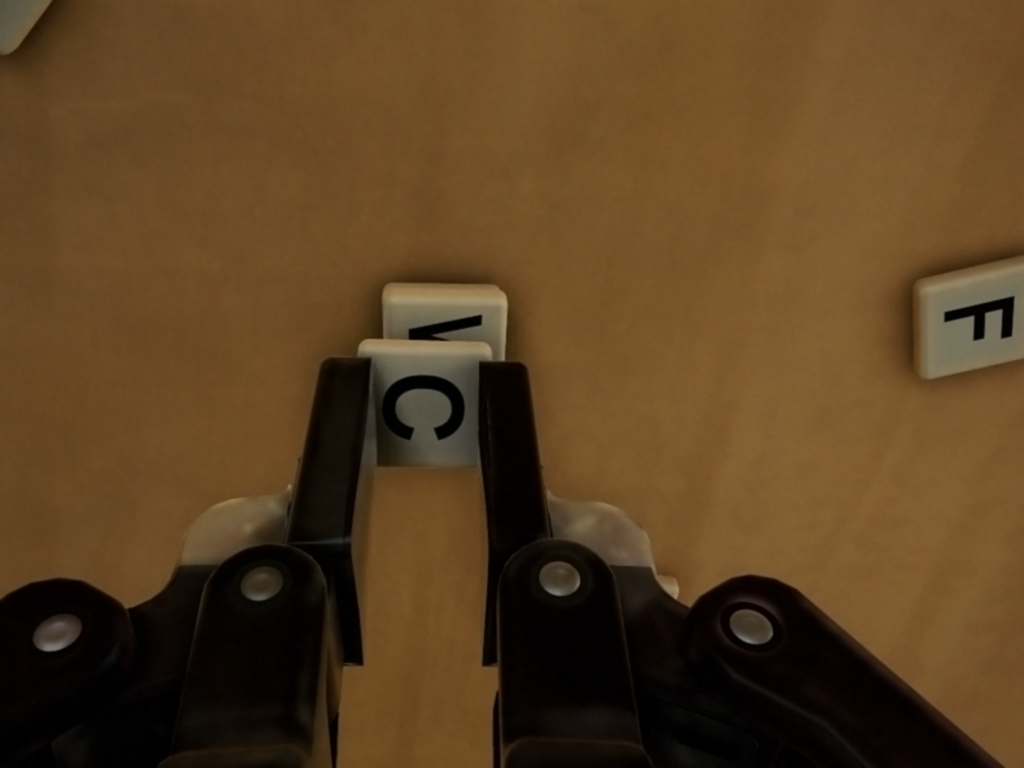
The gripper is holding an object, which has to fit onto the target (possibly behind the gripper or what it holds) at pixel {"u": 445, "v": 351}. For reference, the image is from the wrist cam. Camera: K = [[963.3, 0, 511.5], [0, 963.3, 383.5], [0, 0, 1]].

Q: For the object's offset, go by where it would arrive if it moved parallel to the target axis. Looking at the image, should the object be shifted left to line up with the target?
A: No
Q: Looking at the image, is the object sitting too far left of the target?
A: Yes
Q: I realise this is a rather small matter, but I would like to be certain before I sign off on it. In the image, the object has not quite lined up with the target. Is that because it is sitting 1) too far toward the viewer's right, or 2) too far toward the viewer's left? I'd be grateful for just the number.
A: 2
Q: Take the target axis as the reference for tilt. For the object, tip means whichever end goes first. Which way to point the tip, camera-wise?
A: Toward the camera.
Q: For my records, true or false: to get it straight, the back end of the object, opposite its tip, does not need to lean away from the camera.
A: False
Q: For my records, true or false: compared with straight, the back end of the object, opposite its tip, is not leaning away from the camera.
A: True
